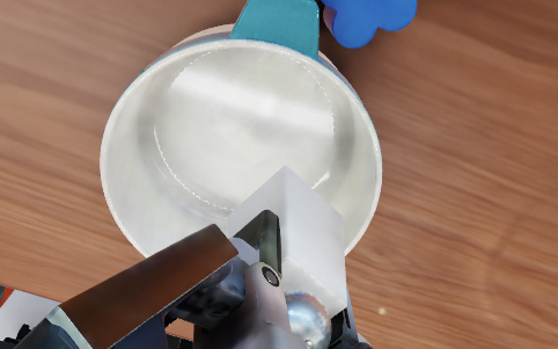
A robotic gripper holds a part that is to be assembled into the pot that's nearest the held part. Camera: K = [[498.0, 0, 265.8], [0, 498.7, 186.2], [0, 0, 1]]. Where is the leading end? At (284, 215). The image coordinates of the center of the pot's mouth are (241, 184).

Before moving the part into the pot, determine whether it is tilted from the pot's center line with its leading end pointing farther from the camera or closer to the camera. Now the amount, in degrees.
farther, 0.3 degrees

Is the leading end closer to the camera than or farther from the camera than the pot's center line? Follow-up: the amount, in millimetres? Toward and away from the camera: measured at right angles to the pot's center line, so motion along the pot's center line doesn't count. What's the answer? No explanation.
farther, 8 mm

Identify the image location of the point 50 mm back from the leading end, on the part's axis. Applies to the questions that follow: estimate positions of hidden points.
(287, 292)

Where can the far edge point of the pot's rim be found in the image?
(240, 290)

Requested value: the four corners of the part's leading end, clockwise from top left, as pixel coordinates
(226, 216), (285, 162), (343, 215), (284, 263)

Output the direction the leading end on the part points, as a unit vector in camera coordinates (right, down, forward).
[0.01, -0.46, 0.89]

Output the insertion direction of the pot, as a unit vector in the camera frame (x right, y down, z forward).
[0.01, -0.47, 0.88]

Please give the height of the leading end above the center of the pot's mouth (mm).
12 mm

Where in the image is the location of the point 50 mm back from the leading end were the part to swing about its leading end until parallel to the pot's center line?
(287, 292)

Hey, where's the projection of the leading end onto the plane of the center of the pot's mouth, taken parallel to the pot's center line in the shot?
(284, 201)
